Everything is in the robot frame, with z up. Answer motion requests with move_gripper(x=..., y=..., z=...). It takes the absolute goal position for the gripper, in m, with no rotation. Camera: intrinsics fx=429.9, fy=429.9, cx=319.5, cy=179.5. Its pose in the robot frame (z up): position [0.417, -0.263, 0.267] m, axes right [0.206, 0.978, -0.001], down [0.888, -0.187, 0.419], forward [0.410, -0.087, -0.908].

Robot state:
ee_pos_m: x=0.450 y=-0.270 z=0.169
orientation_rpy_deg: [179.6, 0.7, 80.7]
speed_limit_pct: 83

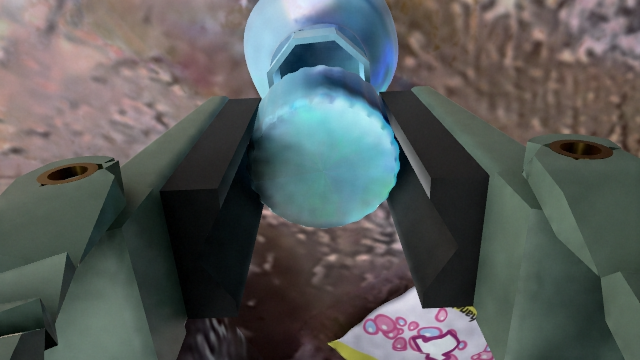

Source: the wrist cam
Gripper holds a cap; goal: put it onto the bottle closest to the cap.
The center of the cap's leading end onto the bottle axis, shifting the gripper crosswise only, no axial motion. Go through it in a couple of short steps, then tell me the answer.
Now at x=0.450 y=-0.270 z=0.169
Move by x=-0.008 y=0.001 z=0.000
x: 0.450 - 0.008 = 0.442
y: -0.270 + 0.001 = -0.269
z: 0.169 + 0.000 = 0.169
Answer: move_gripper(x=0.442, y=-0.269, z=0.169)
